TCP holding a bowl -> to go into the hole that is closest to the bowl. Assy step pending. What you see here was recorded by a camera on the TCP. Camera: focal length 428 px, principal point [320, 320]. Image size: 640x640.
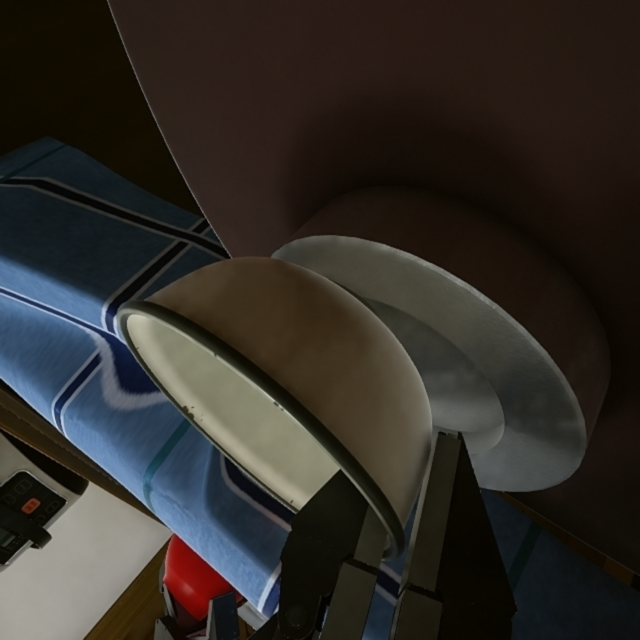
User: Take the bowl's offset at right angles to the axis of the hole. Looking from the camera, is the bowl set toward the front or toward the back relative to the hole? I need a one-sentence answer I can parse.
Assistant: It is set toward the front.

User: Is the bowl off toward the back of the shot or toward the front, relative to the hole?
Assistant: Toward the front

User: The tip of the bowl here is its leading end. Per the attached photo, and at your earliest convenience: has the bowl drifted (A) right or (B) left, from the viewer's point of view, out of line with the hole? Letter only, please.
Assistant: B

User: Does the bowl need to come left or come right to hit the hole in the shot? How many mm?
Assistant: Right, 25.5 mm

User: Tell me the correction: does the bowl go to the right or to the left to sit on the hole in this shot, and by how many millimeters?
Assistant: To the right, 25.5 millimeters
